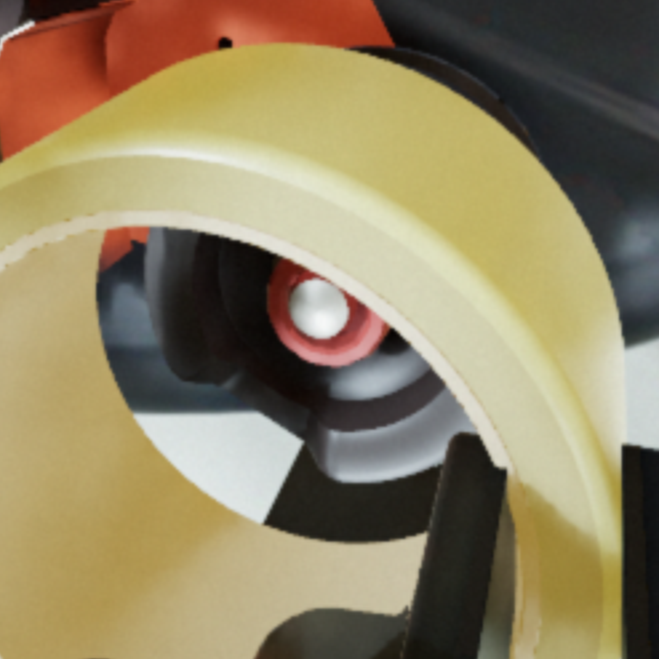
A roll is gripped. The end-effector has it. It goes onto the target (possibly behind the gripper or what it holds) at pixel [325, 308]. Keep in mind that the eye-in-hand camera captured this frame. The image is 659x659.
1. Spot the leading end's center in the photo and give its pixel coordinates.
[306, 333]
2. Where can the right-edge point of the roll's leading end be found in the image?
[622, 376]
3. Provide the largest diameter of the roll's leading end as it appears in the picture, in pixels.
613
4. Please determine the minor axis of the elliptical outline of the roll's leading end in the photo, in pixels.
520
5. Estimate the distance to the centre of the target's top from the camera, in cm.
19.1 cm
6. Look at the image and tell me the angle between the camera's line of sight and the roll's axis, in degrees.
33
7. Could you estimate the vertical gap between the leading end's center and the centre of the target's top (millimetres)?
18.6
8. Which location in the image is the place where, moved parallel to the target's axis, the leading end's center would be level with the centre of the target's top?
[332, 292]
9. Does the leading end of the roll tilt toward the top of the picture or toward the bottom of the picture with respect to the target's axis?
up
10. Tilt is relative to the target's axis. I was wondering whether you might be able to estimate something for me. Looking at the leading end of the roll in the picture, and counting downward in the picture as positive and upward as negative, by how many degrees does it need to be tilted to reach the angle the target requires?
+5°
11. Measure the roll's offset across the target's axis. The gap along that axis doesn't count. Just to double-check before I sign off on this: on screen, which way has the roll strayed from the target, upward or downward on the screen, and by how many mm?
Upward, 3.3 mm
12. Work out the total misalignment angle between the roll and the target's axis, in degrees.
5
